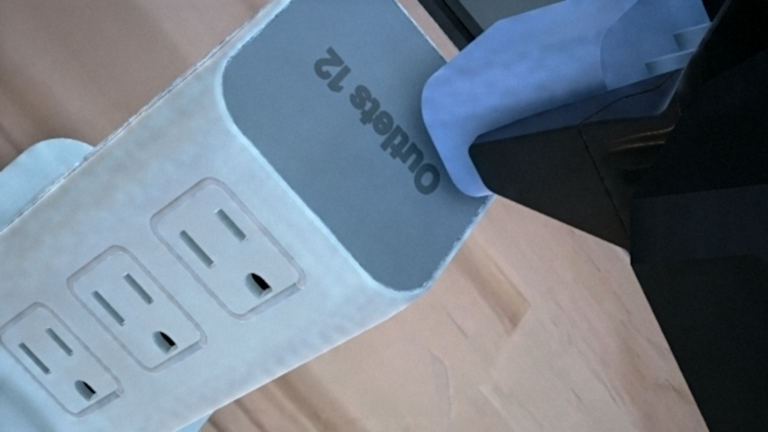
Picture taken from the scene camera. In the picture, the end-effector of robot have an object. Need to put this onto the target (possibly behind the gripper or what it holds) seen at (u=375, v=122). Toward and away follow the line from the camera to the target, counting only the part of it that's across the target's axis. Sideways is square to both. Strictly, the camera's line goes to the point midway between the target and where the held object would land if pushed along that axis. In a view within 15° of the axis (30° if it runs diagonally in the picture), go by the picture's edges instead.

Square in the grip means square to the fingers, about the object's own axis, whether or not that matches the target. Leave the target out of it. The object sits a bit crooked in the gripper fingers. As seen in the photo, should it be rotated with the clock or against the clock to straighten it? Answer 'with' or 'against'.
against

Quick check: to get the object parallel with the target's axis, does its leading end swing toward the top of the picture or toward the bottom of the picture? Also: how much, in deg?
15° down

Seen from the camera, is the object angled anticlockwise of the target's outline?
No

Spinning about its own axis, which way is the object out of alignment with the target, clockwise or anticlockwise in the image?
It's out clockwise.

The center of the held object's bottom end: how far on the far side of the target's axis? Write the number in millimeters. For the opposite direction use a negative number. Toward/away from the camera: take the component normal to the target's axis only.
25

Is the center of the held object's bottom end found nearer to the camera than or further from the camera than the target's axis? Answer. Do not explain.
further

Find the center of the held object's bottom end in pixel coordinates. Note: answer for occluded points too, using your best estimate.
(489, 106)

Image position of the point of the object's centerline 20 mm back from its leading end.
(567, 86)

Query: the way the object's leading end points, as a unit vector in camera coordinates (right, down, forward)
[-0.72, 0.14, 0.68]

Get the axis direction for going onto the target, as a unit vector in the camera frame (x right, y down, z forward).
[-0.61, 0.37, 0.70]

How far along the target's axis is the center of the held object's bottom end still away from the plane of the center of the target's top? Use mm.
6 mm

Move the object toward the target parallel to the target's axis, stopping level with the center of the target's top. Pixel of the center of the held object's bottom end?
(471, 118)
